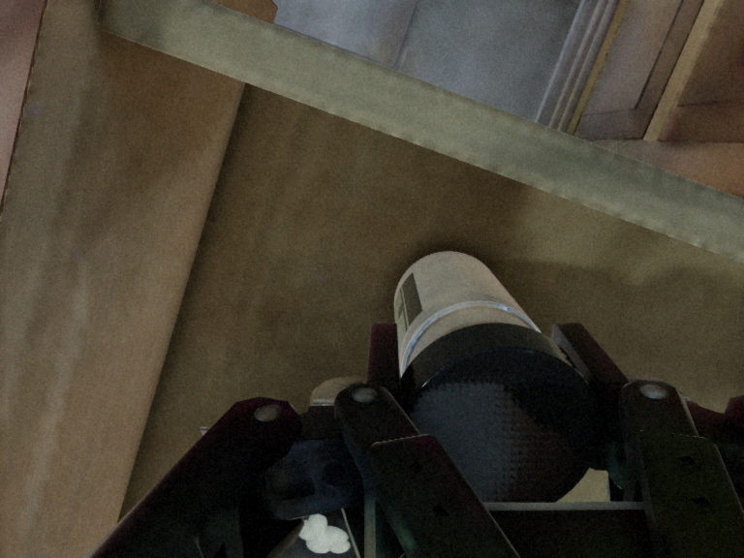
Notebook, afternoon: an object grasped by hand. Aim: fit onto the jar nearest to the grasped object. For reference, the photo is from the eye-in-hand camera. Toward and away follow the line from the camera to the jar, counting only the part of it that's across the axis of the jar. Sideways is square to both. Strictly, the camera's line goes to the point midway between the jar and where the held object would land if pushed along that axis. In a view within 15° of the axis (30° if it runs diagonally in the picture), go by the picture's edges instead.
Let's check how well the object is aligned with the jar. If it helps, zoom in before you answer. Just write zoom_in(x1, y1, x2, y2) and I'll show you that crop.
zoom_in(340, 200, 660, 520)
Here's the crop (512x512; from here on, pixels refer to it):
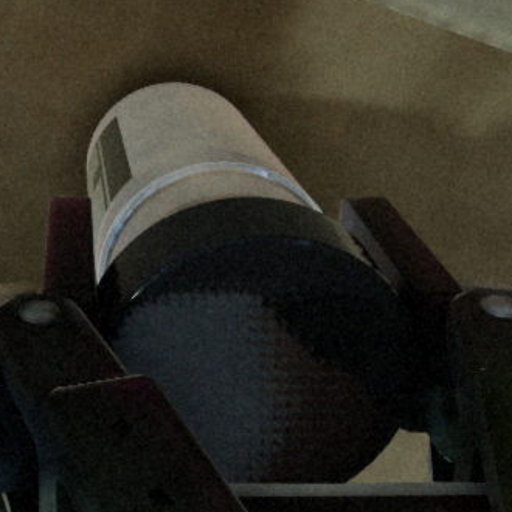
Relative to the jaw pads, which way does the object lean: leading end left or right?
left
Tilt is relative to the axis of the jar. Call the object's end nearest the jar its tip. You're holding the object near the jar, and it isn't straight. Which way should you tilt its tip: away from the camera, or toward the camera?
away
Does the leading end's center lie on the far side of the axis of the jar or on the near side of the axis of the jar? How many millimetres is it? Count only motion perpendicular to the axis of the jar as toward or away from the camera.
3.2 mm to the near side
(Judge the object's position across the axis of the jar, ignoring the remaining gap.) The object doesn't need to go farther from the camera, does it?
Yes, it does.
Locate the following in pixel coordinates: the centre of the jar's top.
(231, 309)
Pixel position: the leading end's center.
(236, 334)
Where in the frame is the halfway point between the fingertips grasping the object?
(208, 243)
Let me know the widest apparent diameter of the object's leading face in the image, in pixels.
307
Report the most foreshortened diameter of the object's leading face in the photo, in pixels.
258
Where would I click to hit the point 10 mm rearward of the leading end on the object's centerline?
(251, 374)
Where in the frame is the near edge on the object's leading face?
(186, 206)
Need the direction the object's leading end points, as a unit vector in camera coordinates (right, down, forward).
[-0.03, -0.35, 0.94]
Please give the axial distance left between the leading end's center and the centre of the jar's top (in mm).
15.0
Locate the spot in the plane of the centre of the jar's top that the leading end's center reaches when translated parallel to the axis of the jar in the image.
(221, 294)
